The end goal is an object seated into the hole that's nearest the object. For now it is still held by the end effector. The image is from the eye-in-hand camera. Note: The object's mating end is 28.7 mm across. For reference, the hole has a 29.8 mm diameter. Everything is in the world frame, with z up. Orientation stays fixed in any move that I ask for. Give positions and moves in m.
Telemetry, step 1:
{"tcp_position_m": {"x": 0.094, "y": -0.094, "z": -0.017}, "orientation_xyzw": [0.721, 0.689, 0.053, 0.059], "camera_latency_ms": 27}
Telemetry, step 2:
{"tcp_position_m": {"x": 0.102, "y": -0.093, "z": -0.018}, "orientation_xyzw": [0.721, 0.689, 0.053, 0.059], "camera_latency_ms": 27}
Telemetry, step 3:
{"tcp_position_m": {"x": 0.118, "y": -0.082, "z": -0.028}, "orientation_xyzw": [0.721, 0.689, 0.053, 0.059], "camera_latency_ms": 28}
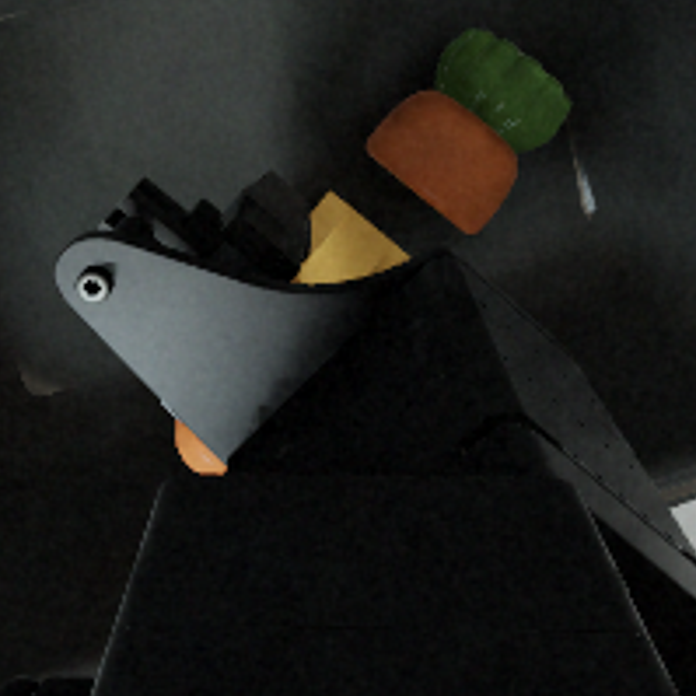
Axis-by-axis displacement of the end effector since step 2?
{"x": 0.016, "y": 0.011, "z": -0.010}
